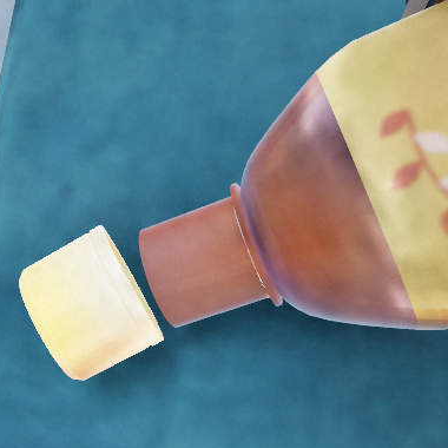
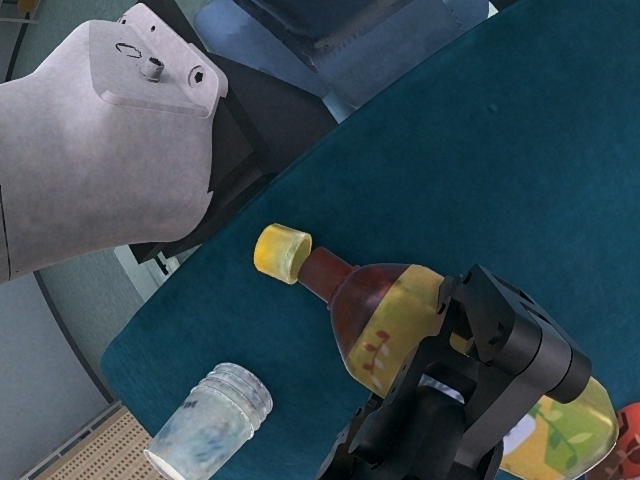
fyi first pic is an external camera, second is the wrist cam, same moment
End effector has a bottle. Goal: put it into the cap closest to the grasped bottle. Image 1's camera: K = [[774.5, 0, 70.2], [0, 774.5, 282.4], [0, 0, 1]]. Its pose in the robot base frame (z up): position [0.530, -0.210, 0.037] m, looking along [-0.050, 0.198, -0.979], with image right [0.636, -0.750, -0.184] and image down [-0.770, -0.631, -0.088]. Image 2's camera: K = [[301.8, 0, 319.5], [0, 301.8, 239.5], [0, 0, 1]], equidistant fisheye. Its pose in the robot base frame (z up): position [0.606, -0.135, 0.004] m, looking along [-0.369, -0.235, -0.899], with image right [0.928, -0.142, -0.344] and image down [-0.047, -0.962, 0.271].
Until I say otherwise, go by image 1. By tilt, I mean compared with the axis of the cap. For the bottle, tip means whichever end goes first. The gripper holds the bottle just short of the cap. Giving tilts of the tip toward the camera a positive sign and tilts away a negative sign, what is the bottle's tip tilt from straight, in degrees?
-12°

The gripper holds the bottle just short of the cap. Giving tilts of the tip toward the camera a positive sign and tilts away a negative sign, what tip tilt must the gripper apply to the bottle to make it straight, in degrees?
+12°

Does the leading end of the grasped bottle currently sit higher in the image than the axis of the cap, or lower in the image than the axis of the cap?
Lower

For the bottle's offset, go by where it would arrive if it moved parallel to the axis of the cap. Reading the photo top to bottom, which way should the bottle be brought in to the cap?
Toward the top

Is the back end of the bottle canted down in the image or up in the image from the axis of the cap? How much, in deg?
Down, 8 degrees
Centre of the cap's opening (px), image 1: (132, 281)
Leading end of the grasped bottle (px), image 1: (159, 278)
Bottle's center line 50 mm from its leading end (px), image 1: (369, 201)
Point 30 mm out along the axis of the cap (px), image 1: (245, 220)
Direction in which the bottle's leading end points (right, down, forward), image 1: [-0.88, 0.34, 0.33]
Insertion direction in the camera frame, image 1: [-0.87, 0.48, 0.12]
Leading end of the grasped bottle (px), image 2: (311, 264)
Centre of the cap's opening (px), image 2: (300, 259)
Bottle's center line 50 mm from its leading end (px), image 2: (382, 312)
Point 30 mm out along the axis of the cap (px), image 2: (349, 277)
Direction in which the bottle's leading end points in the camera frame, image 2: [-0.78, -0.51, 0.36]
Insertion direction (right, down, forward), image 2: [-0.92, -0.31, 0.25]
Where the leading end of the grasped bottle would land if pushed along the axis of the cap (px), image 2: (301, 260)
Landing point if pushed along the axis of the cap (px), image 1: (137, 290)

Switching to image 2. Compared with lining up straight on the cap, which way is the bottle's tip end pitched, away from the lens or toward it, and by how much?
Away from the lens, 6°

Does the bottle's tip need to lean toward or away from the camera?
It needs to lean toward the camera.
